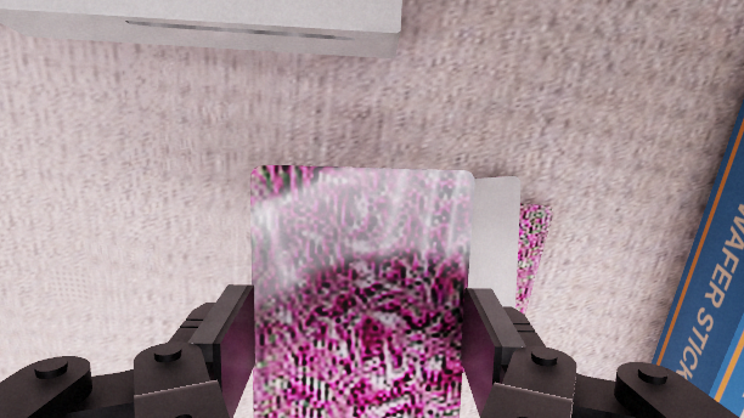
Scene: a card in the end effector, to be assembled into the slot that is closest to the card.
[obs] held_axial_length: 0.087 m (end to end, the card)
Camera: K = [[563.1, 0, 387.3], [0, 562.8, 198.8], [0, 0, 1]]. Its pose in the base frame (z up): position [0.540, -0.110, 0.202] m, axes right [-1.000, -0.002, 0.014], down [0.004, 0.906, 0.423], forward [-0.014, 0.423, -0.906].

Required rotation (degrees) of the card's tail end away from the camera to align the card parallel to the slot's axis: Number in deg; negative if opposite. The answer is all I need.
-13

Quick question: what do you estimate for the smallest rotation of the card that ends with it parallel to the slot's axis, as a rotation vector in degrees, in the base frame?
[13, 0, -1]

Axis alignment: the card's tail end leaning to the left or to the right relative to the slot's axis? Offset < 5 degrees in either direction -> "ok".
ok

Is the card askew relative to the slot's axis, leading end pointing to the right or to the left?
Left

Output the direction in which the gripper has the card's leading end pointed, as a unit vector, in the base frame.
[-0.03, -0.97, -0.23]

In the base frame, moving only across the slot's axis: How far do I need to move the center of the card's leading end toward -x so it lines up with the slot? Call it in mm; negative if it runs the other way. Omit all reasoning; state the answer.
-34

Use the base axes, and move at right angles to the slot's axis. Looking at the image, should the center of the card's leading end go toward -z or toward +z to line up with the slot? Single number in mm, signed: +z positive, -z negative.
-6

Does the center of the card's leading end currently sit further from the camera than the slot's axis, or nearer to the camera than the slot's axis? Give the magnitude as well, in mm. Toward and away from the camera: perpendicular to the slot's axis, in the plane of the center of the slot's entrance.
Nearer, 11 mm

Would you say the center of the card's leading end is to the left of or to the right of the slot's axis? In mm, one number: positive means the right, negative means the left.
+33

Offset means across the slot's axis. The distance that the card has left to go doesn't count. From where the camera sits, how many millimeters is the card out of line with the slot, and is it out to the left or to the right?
33 mm, to the right
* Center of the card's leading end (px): (363,167)
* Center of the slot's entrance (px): (242,31)
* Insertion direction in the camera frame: [0.05, -1.00, 0.02]
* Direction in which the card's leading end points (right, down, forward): [0.03, -0.98, -0.20]
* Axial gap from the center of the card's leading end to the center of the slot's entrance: 35 mm
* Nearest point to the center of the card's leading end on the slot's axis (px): (235,162)
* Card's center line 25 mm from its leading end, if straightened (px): (358,266)
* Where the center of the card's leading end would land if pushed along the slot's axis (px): (370,30)
